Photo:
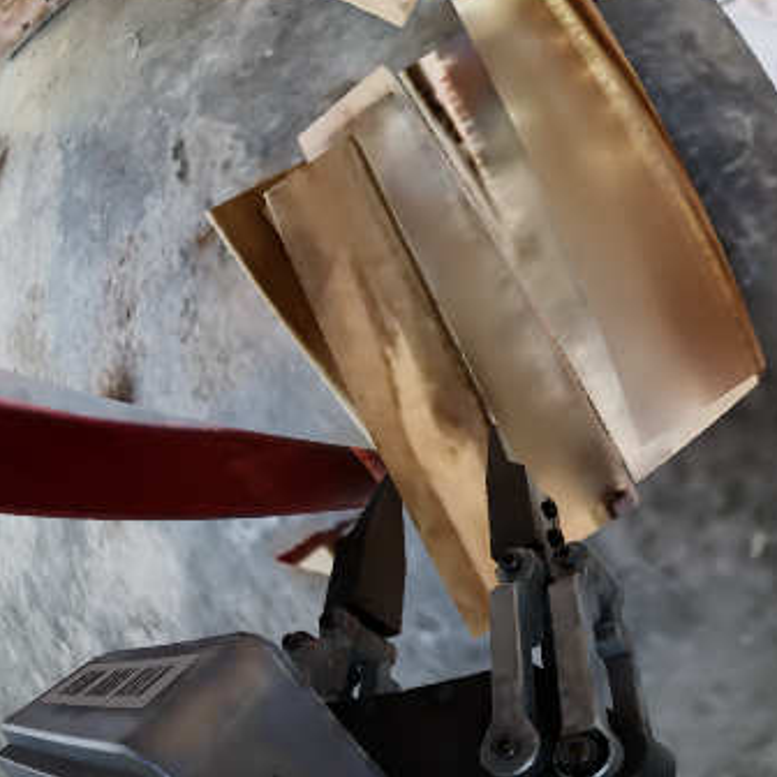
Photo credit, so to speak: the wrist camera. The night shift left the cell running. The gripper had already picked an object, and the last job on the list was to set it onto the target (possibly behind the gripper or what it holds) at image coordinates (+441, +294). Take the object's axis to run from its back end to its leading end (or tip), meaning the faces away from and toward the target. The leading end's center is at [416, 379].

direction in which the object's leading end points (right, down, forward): [0.38, 0.12, 0.92]
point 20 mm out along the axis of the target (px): [419, 287]
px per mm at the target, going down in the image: 2.7
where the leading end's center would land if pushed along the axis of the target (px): [428, 379]
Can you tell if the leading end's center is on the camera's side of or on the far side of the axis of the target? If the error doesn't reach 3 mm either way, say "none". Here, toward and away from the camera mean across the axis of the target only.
none
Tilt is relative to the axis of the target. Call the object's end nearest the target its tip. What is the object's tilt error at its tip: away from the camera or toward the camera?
The tip is off by 3.8° away from the camera.
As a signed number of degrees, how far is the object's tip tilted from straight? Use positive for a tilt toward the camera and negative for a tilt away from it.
-3.8°
